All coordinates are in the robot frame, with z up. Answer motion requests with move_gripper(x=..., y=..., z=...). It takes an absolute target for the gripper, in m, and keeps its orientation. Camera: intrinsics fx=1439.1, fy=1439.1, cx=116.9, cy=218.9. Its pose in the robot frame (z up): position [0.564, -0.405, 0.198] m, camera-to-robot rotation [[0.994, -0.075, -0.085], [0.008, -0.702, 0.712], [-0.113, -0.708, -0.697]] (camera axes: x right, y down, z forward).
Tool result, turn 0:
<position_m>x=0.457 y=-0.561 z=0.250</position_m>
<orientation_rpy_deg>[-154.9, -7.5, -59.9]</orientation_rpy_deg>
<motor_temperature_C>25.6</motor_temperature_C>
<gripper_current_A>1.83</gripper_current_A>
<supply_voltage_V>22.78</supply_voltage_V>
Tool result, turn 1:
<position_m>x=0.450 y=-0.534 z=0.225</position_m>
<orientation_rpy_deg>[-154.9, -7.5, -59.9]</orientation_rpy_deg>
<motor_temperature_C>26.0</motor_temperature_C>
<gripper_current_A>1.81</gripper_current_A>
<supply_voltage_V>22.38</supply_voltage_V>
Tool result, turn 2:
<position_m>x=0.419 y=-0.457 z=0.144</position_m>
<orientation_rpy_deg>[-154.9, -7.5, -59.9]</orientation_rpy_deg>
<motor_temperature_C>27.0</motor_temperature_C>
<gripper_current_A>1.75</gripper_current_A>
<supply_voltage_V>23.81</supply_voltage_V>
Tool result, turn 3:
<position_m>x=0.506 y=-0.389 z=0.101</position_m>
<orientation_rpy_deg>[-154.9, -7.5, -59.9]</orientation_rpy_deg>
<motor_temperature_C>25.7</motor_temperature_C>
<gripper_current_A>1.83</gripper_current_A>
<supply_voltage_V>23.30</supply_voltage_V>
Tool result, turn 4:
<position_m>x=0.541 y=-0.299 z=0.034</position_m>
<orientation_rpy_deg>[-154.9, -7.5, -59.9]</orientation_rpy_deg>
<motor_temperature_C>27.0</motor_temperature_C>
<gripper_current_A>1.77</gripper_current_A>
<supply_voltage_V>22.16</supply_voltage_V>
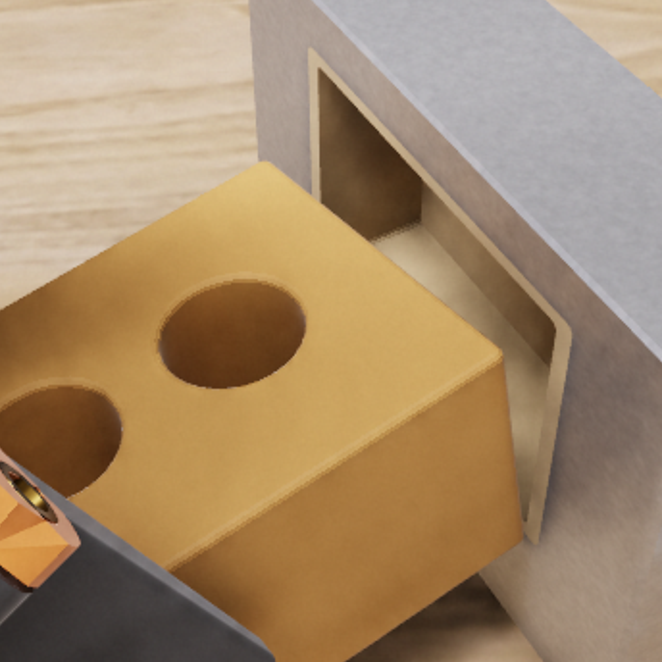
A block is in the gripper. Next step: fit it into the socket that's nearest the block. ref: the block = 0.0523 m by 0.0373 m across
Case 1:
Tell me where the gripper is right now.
x=0.541 y=-0.299 z=0.034
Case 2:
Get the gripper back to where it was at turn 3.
move_gripper(x=0.506, y=-0.389, z=0.101)
